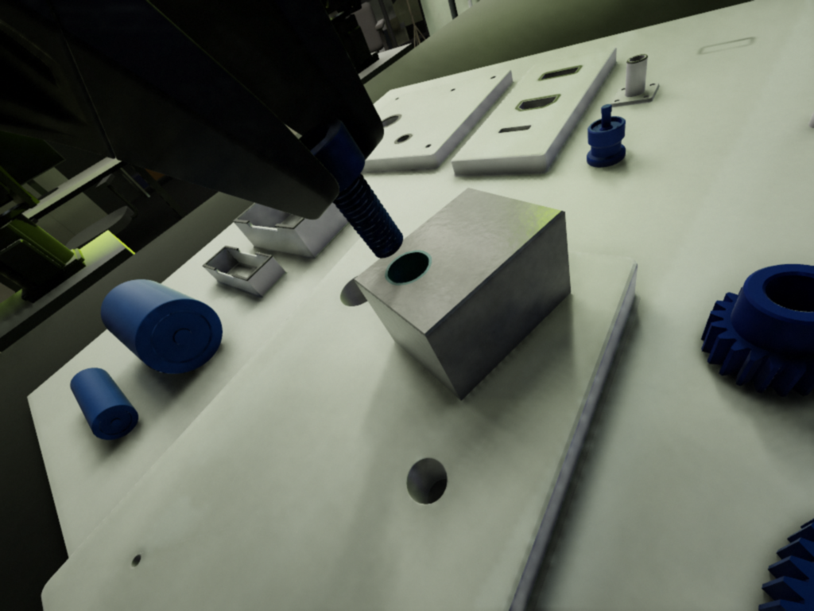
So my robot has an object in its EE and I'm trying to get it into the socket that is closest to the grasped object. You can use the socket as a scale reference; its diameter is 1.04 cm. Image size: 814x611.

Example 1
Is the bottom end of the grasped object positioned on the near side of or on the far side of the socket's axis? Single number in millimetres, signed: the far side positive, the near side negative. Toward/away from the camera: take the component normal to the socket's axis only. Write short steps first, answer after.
Bottom at (389, 245), socket at (407, 267)
Gap along the axis ≈ 4.9 mm
Pushed straight in, it lands at (397, 260)
Its miss has a component of 10.4 px to the far side
Scale that way ≈ 2.41 px/mm
Offset = 10.4 / 2.41 = 4.3 mm
So: +4.3
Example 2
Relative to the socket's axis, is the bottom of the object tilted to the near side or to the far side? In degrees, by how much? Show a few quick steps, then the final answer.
If it were straight, the object would be seen about 58° from end-on
It's seen about 54° from end-on
Its upper end leans 58 - 54 = 4° to the near side, so its bottom points to the far side
So: 4 degrees to the far side
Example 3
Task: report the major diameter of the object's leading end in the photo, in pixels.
34
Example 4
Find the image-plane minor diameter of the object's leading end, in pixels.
20
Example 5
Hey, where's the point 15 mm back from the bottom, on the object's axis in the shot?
(353, 197)
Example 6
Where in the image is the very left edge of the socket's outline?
(388, 277)
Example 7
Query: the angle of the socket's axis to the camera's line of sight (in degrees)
54
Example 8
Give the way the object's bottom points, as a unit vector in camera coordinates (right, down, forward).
[0.45, 0.54, 0.71]
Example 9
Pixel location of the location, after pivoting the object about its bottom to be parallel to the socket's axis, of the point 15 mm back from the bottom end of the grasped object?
(360, 190)
